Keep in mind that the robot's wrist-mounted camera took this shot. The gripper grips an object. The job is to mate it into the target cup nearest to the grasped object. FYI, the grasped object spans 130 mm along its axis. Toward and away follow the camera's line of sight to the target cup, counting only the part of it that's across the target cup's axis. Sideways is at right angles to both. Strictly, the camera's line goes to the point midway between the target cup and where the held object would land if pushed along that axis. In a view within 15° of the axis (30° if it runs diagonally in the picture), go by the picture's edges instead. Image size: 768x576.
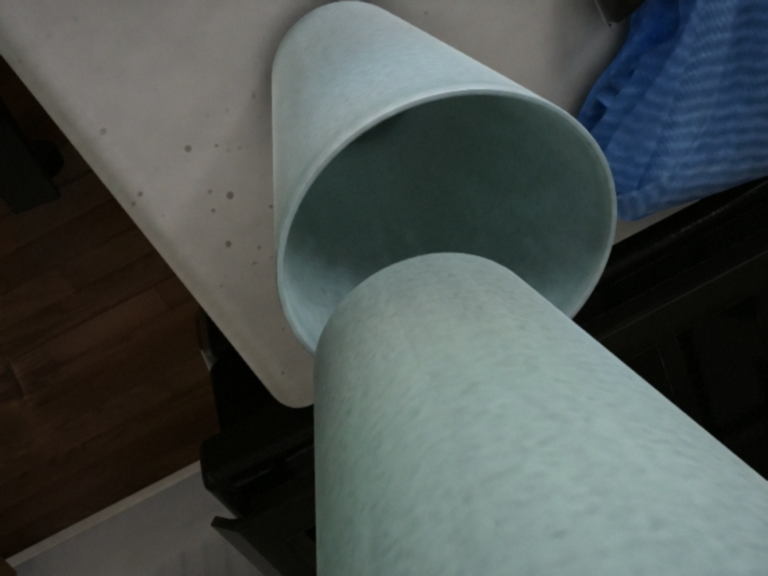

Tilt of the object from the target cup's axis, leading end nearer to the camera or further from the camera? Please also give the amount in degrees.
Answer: Further, 6°

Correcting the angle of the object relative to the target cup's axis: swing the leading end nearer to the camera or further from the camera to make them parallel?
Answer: Nearer

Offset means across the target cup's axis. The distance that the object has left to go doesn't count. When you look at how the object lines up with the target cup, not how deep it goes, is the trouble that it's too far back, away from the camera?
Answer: Yes

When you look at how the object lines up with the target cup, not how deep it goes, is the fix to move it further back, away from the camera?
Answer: No
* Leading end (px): (430, 355)
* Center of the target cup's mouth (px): (453, 258)
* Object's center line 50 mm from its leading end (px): (501, 503)
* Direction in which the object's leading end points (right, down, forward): [-0.21, -0.47, 0.86]
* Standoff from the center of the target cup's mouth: 21.1 mm
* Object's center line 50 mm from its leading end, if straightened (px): (507, 522)
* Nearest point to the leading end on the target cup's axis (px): (481, 307)
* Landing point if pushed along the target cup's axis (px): (406, 304)
